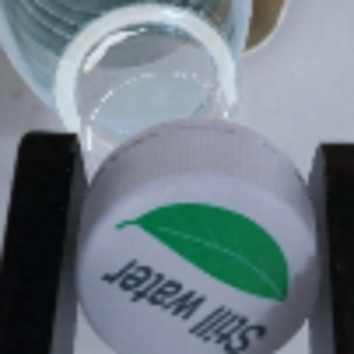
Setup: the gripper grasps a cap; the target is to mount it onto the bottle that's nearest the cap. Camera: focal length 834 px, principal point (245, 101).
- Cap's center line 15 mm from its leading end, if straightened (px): (217, 287)
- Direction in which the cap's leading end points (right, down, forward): [-0.06, -0.40, 0.91]
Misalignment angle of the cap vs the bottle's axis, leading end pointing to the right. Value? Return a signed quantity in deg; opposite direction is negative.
8
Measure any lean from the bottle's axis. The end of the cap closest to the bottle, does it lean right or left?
It leans right.
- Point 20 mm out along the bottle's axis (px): (176, 204)
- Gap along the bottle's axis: 23 mm
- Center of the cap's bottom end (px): (198, 219)
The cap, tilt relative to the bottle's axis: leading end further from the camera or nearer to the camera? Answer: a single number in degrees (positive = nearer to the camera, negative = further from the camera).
-6
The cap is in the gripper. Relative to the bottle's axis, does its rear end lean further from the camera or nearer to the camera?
Nearer
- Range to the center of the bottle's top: 14.0 cm
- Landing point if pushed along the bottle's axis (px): (175, 140)
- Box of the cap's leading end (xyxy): [83, 117, 310, 311]
